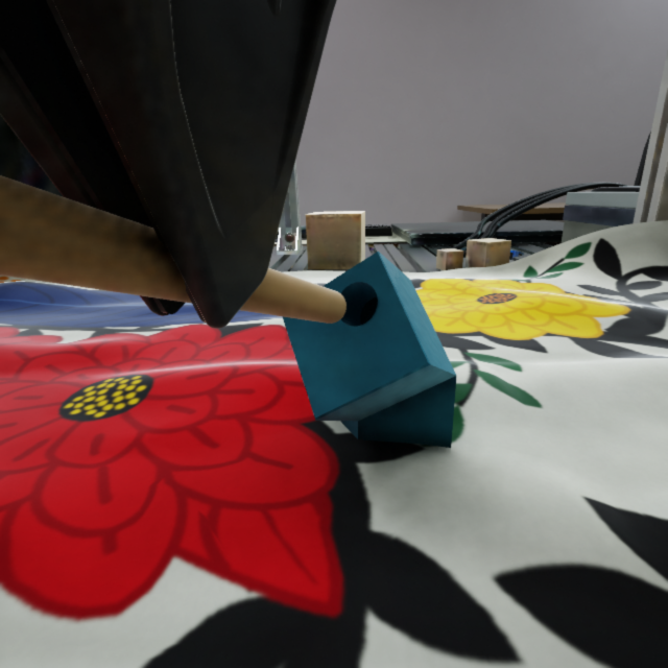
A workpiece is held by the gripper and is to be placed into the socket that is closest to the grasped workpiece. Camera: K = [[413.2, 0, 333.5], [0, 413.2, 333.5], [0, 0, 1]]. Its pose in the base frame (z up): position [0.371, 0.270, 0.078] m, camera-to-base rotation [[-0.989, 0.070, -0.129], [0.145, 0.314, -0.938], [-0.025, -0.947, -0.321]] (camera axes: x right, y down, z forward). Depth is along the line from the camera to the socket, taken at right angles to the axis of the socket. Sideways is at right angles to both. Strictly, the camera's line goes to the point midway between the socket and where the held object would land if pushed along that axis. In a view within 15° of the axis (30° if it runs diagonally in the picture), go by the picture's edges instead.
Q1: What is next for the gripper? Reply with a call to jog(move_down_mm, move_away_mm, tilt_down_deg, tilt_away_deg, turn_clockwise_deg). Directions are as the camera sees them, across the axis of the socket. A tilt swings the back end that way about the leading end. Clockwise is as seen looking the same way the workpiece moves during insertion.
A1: jog(-3.6, 3.4, -4, 11, 0)
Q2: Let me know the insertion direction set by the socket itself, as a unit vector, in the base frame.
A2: [-0.59, -0.67, -0.46]
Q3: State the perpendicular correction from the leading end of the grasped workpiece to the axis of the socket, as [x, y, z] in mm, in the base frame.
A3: [0.3, -3.0, 3.9]
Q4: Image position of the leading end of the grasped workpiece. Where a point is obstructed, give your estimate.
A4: (332, 307)
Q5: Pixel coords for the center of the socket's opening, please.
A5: (356, 303)
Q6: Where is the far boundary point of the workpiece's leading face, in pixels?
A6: (318, 300)
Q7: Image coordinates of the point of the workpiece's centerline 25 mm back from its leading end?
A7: (278, 294)
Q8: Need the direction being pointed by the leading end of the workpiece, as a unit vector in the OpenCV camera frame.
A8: [0.38, 0.03, 0.92]
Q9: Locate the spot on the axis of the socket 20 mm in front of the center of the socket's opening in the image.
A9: (317, 282)
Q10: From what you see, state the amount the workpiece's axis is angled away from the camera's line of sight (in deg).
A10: 23.4
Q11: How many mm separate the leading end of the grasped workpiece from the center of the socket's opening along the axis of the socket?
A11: 15.2 mm
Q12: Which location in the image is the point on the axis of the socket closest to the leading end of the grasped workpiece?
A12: (328, 288)
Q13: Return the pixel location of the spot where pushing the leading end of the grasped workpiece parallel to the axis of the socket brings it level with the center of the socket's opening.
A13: (360, 320)
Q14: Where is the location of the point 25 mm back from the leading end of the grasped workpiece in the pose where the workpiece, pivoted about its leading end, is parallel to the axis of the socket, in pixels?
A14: (264, 274)
